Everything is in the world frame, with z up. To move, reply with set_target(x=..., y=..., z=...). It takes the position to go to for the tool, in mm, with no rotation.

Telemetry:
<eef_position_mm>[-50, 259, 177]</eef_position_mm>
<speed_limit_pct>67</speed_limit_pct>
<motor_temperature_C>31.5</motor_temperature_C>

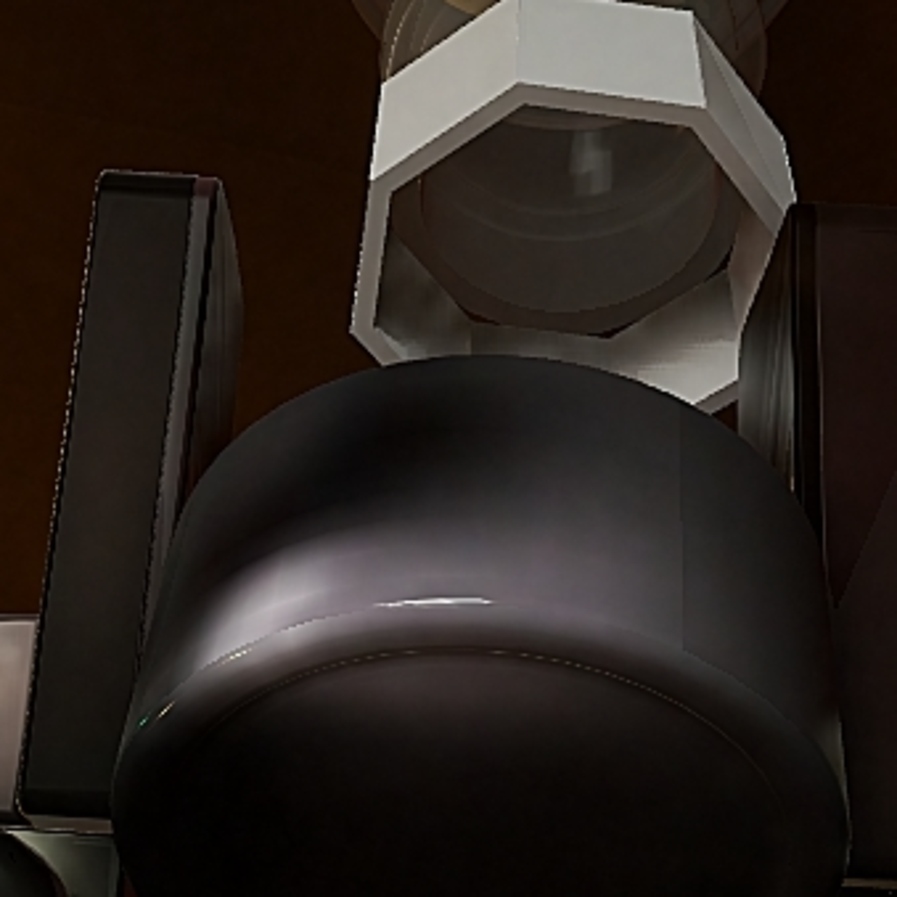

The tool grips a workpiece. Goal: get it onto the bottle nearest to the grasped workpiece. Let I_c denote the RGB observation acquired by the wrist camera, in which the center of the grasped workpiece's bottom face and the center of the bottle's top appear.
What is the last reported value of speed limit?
67%
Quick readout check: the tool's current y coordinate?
259 mm
